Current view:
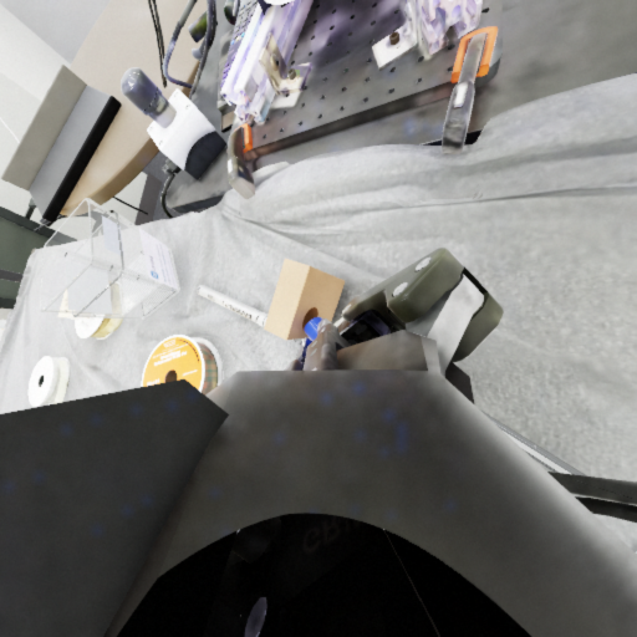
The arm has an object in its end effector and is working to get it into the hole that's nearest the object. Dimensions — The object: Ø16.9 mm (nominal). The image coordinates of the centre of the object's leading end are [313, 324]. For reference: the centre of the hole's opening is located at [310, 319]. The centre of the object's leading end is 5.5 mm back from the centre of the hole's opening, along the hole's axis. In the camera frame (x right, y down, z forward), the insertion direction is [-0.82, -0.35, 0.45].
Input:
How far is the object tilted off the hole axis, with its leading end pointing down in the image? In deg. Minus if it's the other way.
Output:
-23

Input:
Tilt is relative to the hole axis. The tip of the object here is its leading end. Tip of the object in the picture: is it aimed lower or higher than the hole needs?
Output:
higher

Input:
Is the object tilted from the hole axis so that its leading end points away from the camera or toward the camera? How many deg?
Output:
away, 5 degrees

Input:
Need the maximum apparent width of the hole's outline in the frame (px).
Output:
26 px

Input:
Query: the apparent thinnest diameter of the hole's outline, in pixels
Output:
13 px

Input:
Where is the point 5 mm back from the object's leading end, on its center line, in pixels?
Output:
[316, 329]

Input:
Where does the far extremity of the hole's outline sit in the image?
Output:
[316, 322]

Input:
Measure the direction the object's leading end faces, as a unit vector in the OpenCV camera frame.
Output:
[-0.56, -0.66, 0.50]

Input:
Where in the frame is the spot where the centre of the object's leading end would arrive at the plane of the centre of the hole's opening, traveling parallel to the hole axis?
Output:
[307, 322]
